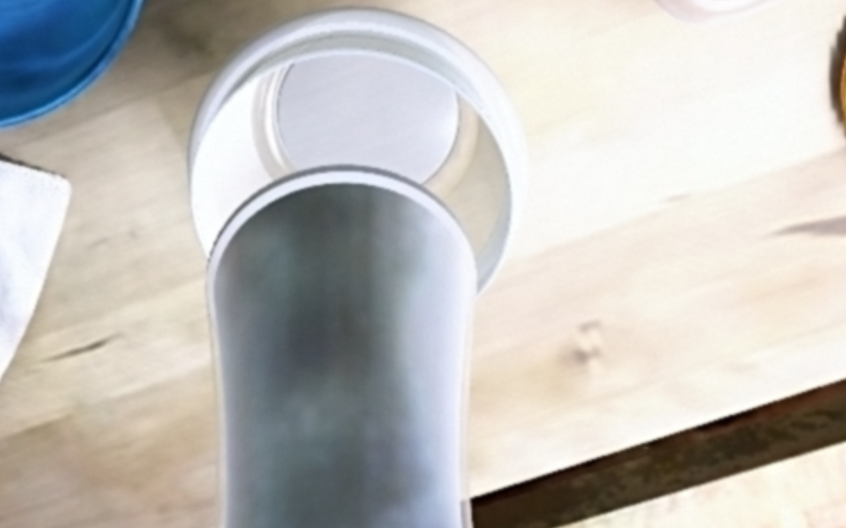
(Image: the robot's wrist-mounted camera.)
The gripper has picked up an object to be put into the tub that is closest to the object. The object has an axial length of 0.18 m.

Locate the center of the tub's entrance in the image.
(352, 206)

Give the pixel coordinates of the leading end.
(343, 283)

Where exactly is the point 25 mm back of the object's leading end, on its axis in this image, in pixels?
(343, 349)

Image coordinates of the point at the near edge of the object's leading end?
(363, 164)

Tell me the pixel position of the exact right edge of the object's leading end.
(473, 296)

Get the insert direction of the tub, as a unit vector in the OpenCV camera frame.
[-0.01, -0.34, 0.94]

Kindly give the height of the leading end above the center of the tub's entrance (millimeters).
31

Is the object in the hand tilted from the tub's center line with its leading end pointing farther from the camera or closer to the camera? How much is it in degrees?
1.9° closer

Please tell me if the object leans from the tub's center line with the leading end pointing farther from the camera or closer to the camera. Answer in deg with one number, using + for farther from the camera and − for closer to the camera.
-1.9

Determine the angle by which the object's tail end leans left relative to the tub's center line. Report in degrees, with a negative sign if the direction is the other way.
-5.4

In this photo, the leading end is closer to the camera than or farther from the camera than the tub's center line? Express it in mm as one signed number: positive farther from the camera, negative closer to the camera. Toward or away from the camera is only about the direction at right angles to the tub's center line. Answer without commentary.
+5
